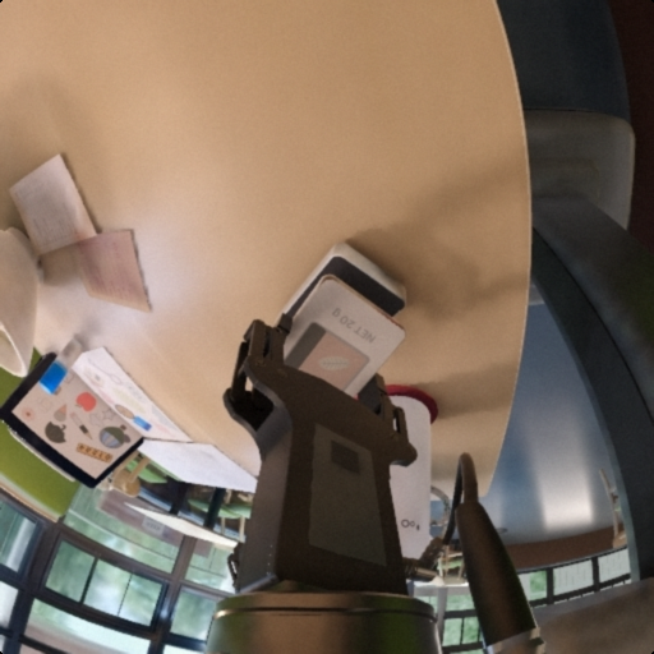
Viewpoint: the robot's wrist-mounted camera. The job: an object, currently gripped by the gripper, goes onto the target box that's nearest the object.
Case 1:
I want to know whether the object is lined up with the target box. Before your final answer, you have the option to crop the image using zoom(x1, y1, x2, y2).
zoom(170, 160, 470, 460)
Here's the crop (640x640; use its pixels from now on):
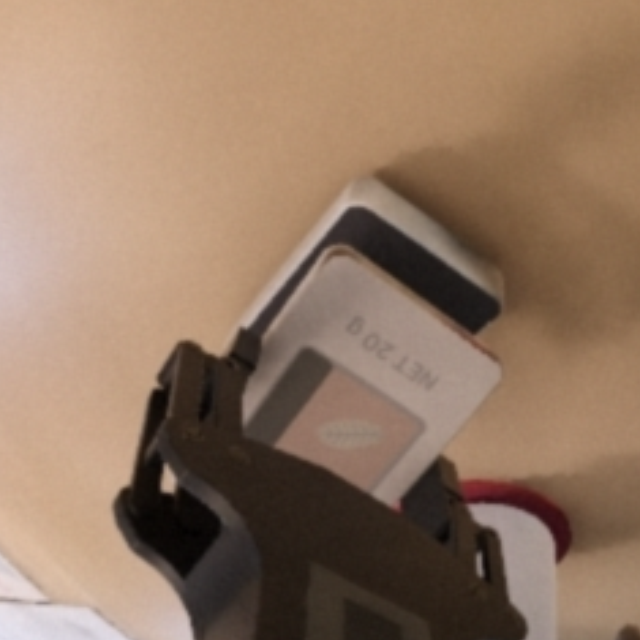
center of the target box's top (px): (349, 340)
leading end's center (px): (332, 416)
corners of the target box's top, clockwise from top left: (353, 193), (512, 307), (346, 446), (210, 368)
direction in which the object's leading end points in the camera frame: [-0.02, -0.35, 0.94]
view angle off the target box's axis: 42°
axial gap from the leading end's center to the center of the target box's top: 28.0 mm
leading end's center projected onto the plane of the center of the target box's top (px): (346, 354)
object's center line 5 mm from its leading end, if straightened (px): (329, 428)
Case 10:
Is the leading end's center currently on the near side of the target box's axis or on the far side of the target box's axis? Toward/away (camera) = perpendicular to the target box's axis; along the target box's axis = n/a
far side
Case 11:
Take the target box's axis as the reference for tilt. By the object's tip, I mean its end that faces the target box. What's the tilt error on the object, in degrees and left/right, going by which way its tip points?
6° left
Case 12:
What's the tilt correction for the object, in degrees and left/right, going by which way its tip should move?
6° right
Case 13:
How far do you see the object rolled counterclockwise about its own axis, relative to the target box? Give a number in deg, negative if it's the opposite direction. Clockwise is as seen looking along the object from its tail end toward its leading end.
0
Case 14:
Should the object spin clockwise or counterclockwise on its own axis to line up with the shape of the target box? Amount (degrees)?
0°
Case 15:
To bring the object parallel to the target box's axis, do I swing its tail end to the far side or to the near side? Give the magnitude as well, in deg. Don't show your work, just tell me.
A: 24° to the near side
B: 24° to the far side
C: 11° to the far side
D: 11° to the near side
B
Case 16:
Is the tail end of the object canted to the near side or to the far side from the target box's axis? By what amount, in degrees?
near side, 24°
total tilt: 24°
